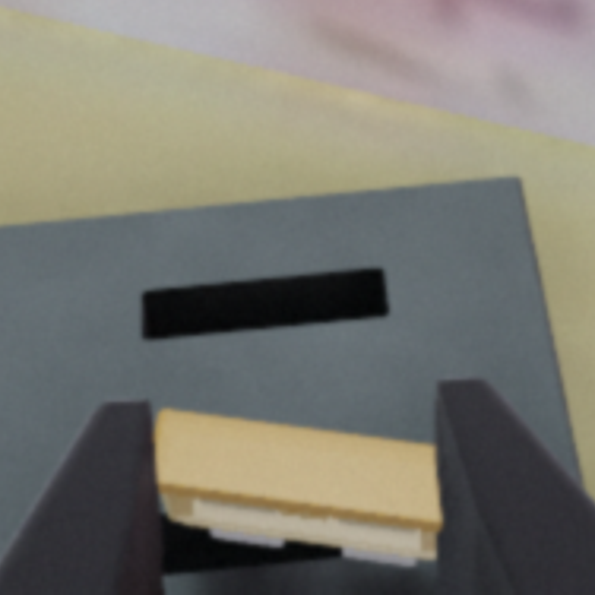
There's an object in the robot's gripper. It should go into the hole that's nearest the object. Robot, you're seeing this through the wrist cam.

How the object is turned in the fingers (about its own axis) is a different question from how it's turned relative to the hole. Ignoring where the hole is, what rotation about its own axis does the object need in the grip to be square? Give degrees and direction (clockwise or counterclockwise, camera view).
12° counterclockwise
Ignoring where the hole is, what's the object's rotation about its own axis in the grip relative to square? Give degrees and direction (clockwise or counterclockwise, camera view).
12° clockwise
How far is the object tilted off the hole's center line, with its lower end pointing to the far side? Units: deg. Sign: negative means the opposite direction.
11
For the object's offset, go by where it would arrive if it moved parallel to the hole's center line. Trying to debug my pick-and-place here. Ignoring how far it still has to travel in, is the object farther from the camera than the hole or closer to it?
Closer
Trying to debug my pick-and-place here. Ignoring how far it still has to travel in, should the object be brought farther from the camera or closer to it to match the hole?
Farther
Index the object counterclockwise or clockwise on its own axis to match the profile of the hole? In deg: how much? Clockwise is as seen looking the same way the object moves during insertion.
Counterclockwise, 13°
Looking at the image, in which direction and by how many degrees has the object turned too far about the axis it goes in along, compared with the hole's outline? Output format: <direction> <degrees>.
clockwise 13
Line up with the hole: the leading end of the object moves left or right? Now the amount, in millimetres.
Left, 2.1 mm
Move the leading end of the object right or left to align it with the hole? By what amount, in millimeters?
Left, 2.1 mm
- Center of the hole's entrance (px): [280, 532]
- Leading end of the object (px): [313, 547]
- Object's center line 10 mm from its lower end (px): [307, 504]
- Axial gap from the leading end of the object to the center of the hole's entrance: 1.7 mm
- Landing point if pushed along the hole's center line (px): [314, 559]
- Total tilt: 11°
